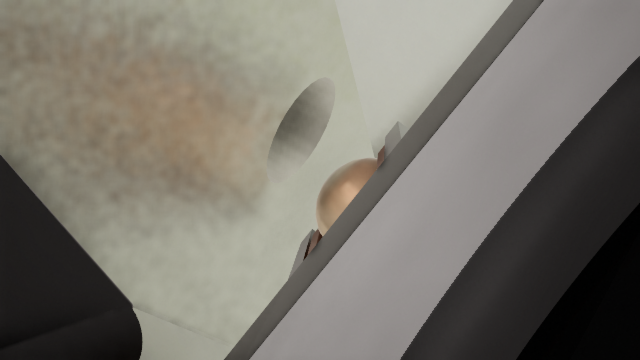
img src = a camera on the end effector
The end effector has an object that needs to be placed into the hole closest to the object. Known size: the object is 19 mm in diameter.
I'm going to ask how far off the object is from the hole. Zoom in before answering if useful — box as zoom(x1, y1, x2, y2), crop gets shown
zoom(240, 90, 480, 330)
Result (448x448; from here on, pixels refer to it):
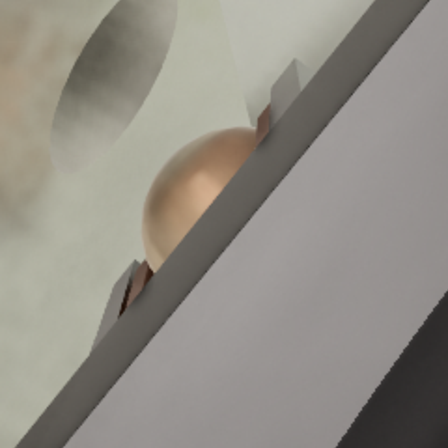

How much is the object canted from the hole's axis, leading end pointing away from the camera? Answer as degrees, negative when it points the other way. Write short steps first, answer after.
If it were straight, the object would be seen about 73° from end-on
It's seen about 73° from end-on
Its back end leans 73 - 73 = 0°
Answer: 0

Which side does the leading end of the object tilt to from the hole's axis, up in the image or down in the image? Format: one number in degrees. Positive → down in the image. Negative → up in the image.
-13

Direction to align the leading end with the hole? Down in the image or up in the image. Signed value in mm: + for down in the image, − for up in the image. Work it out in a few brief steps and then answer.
Leading end at (172, 161), hole at (116, 77)
Gap along the axis ≈ 7.1 mm
Pushed straight in, it lands at (113, 126)
Its miss has a component of 44.6 px down in the image
Scale that way ≈ 10.3 px/mm
Offset = 44.6 / 10.3 = 4.3 mm
Answer: -4.3

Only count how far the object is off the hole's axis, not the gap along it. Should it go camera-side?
Yes.

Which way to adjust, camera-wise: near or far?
Near.
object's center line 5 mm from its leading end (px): (208, 195)
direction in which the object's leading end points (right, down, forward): [-0.68, -0.66, 0.31]
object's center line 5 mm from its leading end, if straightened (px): (215, 185)
